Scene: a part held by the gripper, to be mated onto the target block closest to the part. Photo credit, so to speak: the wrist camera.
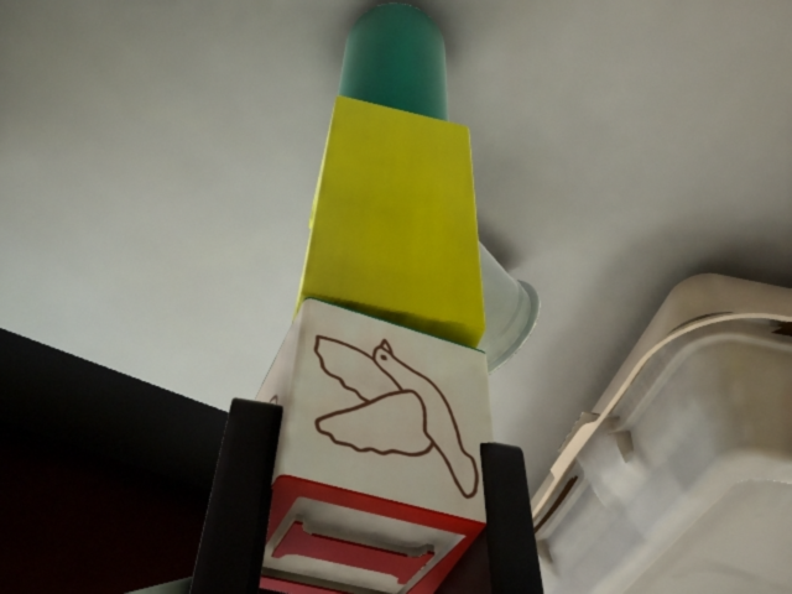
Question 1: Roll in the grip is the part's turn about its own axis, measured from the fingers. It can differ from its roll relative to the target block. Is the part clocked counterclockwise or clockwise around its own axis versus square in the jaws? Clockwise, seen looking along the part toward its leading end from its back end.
Clockwise

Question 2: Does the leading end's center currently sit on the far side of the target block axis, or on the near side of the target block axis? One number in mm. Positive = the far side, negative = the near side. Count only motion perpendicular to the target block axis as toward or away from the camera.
-0.4

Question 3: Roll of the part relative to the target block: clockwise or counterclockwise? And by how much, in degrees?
9 degrees clockwise

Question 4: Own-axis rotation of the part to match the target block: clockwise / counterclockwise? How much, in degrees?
9 degrees counterclockwise

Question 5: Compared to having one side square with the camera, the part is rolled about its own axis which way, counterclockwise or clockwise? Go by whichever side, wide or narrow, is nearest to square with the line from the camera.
Clockwise

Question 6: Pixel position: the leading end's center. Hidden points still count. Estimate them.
[363, 381]

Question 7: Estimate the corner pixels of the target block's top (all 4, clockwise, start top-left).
[300, 292], [488, 329], [434, 436], [274, 409]

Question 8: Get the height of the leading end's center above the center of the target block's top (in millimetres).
2.5

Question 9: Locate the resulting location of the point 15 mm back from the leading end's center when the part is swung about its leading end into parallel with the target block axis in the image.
[358, 460]

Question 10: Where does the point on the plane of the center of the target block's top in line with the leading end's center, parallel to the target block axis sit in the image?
[364, 370]
